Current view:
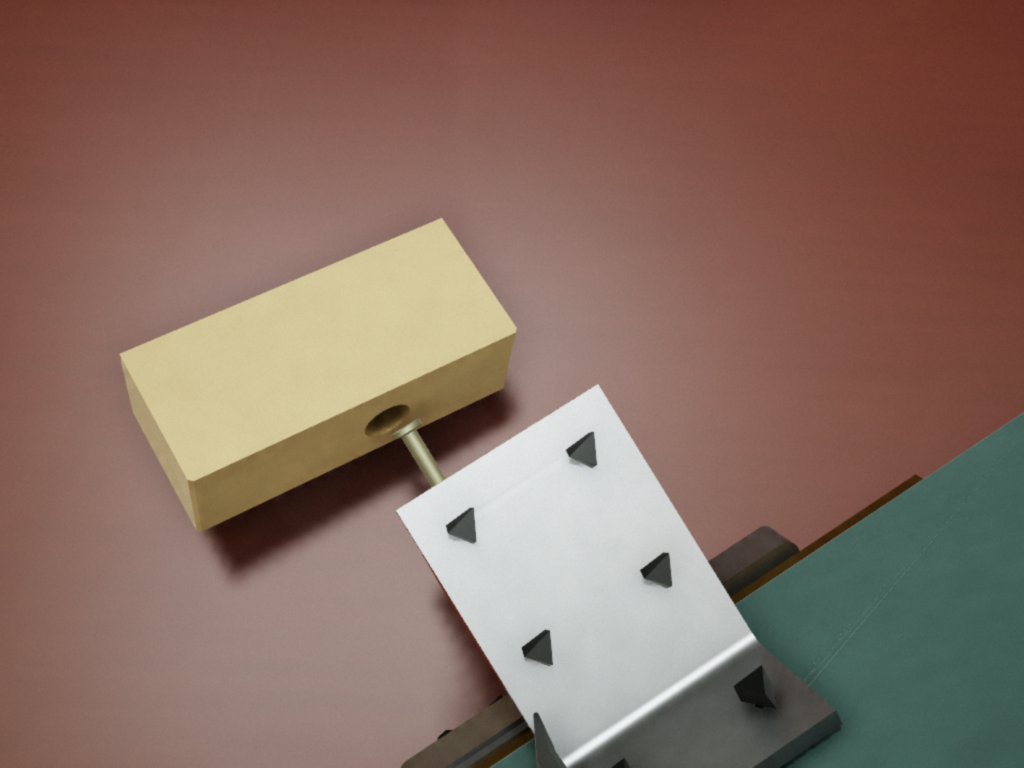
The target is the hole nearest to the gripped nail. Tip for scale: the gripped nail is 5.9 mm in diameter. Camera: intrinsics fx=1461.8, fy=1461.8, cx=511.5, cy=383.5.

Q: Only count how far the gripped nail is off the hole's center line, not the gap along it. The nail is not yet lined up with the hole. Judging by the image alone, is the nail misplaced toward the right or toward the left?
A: Toward the right

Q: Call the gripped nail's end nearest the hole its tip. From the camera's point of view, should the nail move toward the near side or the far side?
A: Toward the near side.

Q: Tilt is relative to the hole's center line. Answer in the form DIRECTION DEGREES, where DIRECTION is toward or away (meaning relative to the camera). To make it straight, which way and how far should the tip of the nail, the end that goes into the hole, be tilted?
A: away 25
